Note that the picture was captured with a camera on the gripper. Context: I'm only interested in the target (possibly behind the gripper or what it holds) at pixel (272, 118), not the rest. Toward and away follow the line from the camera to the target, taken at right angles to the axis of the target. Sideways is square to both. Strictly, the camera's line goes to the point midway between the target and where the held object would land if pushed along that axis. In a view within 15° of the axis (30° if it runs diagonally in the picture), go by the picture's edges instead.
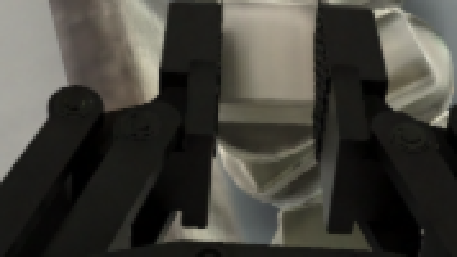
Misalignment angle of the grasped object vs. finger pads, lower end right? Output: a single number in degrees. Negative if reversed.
0
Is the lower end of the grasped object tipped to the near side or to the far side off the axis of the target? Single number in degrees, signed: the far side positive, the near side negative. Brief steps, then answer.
Lower end at (258, 111)
20 mm back along its center line: (264, 69)
If it were straight, that would be at (237, 67)
The difference has a component of 12.5 px to the near side
At about 5.55 px/mm, that's 12.5 / 5.55 = 2.3 mm
Its tail end leans asin(2.3 / 20) = 7° that way, so its lower end points to the far side
Final answer: 7
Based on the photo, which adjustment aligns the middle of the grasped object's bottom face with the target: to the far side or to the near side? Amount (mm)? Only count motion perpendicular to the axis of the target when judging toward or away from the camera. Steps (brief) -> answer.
Lower end at (258, 111), target at (272, 118)
Gap along the axis ≈ 15.1 mm
Pushed straight on, it lands at (272, 140)
Its miss has a component of 19.2 px to the near side
Scale that way ≈ 4.97 px/mm
Offset = 19.2 / 4.97 = 3.9 mm
Final answer: far side, 3.9 mm
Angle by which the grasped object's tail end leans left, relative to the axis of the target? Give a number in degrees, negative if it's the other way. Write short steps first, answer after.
Lower end at (258, 111)
20 mm back along its center line: (264, 69)
If it were straight, that would be at (237, 67)
The difference has a component of 23.1 px right
At about 5.97 px/mm, that's 23.1 / 5.97 = 3.9 mm
Its tail end leans asin(3.9 / 20) = 11° that way, so its lower end points left
Final answer: -11
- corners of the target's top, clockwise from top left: (201, 107), (286, 48), (348, 130), (258, 195)
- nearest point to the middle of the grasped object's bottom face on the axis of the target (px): (259, 88)
